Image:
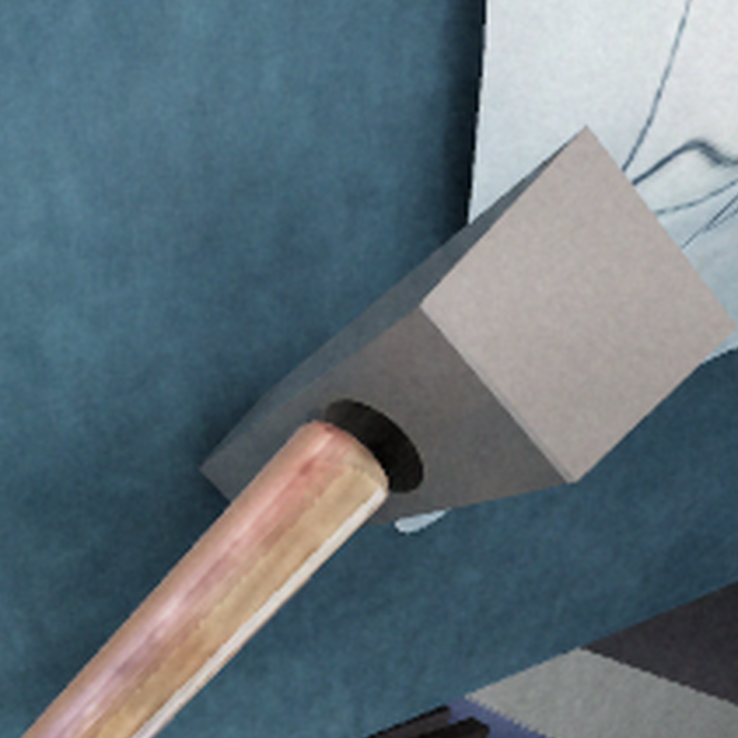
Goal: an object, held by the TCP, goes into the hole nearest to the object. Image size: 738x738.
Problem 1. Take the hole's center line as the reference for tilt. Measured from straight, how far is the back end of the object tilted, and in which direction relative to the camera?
5°, away from the camera

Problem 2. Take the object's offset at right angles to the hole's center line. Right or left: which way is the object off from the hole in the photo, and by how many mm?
Left, 2 mm
